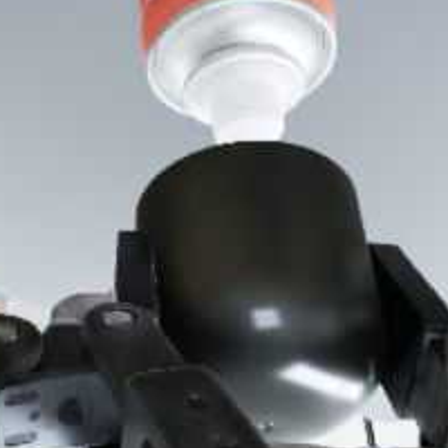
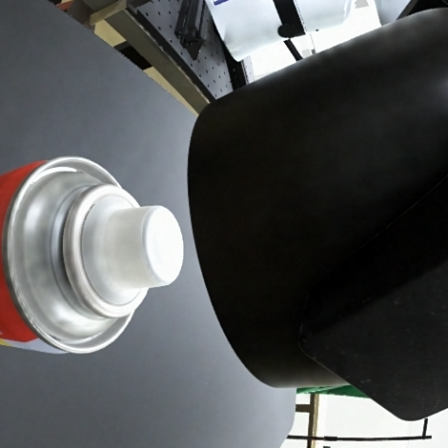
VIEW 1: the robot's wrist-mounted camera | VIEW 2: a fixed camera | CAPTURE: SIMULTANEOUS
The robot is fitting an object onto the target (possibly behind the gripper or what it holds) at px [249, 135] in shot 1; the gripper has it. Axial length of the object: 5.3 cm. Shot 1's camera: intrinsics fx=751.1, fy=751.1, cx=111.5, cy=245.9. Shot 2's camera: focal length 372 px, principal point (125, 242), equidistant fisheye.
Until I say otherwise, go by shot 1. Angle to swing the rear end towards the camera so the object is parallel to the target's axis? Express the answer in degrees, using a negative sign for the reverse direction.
-12
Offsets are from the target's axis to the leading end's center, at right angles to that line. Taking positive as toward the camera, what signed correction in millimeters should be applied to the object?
-3.1 mm
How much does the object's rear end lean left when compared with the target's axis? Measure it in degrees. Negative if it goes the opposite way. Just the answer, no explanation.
1
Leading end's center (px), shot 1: (244, 218)
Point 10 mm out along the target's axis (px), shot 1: (253, 168)
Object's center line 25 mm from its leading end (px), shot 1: (253, 306)
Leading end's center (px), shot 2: (276, 237)
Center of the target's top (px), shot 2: (166, 245)
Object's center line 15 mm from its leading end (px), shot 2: (355, 216)
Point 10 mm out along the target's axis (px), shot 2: (208, 240)
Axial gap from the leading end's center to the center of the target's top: 25.3 mm
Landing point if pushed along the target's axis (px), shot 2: (155, 250)
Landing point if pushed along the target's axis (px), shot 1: (234, 130)
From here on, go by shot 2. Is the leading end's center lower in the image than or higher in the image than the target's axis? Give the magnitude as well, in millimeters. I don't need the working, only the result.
0.8 mm lower
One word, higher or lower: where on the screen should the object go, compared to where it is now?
higher
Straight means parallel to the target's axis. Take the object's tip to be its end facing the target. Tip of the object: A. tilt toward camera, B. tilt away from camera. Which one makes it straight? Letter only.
A
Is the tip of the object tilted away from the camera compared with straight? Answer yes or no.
yes
